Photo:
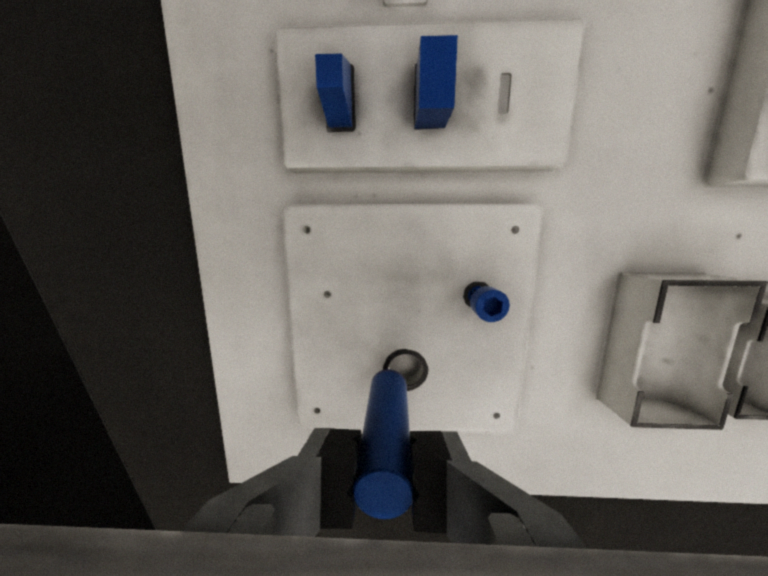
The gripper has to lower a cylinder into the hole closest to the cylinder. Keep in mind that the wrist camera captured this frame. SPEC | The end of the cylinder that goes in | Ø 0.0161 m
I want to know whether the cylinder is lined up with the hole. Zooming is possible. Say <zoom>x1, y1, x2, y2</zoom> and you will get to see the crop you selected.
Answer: <zoom>300, 340, 490, 530</zoom>
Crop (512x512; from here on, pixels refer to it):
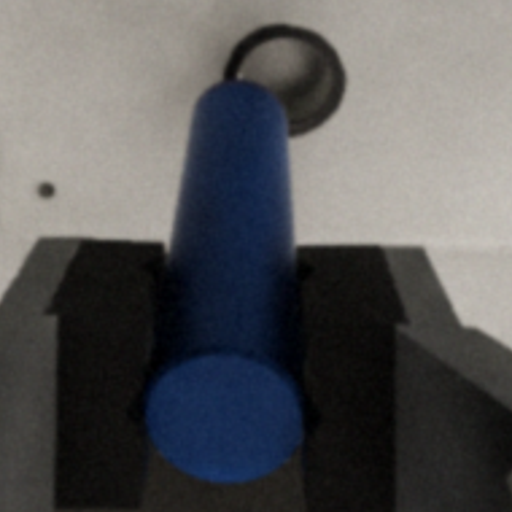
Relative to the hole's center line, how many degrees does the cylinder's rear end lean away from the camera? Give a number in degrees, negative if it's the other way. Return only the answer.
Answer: 0
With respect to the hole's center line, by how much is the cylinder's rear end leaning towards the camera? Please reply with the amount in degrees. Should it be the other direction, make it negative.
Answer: 0
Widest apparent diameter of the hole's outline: 95 px
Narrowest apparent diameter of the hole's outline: 87 px
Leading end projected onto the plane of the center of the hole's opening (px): (240, 90)
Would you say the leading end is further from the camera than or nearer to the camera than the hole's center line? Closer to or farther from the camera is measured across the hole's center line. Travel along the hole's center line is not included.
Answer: Further
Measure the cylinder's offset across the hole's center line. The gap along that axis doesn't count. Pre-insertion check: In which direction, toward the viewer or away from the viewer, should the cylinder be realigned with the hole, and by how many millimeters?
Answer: Toward the viewer, 1.6 mm
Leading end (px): (239, 121)
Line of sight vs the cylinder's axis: 32 degrees
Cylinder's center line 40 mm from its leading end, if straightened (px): (230, 328)
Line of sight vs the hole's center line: 29 degrees
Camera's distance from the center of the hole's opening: 13.0 cm
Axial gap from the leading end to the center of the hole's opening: 9.8 mm
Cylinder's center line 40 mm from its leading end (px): (228, 326)
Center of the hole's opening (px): (284, 82)
